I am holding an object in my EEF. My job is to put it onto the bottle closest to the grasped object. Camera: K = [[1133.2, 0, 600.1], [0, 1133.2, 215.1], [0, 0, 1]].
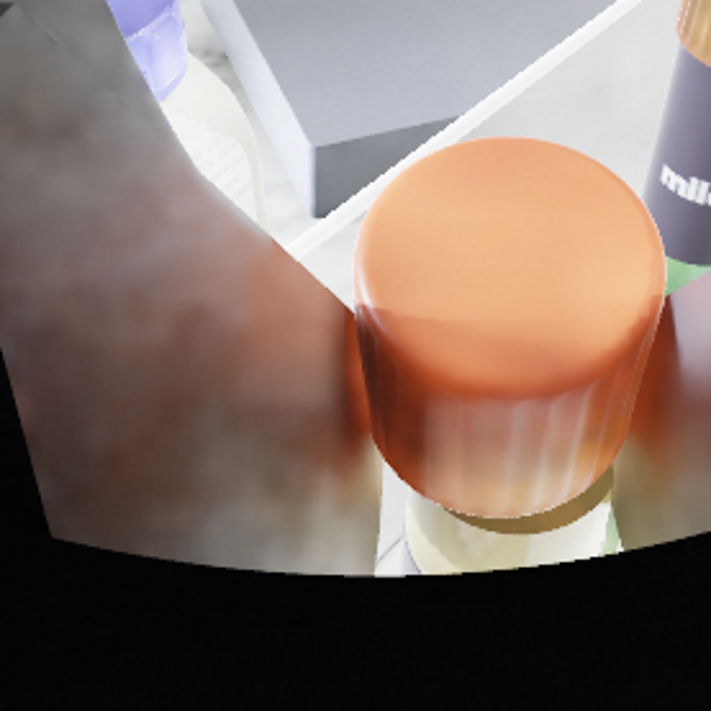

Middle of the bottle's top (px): (517, 440)
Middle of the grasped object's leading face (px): (500, 390)
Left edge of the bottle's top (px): (411, 427)
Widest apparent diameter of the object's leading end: 267 px
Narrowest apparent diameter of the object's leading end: 240 px
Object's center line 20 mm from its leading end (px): (512, 263)
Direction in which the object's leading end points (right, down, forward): [-0.11, 0.59, 0.80]
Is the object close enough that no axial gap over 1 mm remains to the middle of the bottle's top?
No
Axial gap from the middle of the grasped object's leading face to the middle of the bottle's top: 10.8 mm
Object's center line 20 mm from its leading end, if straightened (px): (519, 228)
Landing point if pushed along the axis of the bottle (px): (492, 460)
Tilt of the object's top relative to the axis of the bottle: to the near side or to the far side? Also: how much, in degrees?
Near side, 10°
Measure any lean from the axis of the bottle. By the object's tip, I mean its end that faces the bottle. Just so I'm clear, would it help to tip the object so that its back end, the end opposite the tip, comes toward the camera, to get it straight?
No
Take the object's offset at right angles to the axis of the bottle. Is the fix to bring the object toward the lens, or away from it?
Away from the lens, 2.6 mm.
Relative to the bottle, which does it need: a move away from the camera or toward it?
away
